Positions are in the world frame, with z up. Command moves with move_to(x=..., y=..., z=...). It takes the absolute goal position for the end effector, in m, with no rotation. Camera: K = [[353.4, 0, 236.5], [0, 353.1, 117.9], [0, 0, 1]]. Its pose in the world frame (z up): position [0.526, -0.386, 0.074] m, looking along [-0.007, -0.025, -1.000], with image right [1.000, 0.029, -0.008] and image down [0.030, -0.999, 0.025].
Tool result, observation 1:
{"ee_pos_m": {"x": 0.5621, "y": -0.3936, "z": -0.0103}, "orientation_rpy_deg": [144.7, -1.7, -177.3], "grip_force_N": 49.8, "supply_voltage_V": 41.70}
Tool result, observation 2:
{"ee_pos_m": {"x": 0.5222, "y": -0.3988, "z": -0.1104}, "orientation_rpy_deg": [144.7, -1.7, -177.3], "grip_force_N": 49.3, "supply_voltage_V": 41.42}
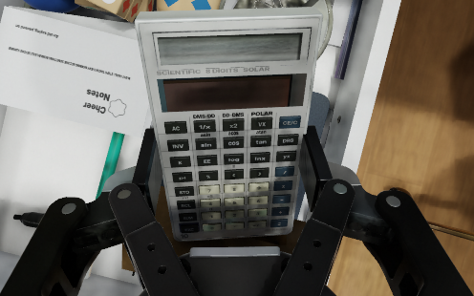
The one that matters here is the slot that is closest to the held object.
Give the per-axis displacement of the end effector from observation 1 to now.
{"x": -0.0399, "y": -0.0052, "z": -0.1001}
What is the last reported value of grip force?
49.3 N
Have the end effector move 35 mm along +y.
move_to(x=0.5222, y=-0.3638, z=-0.1104)
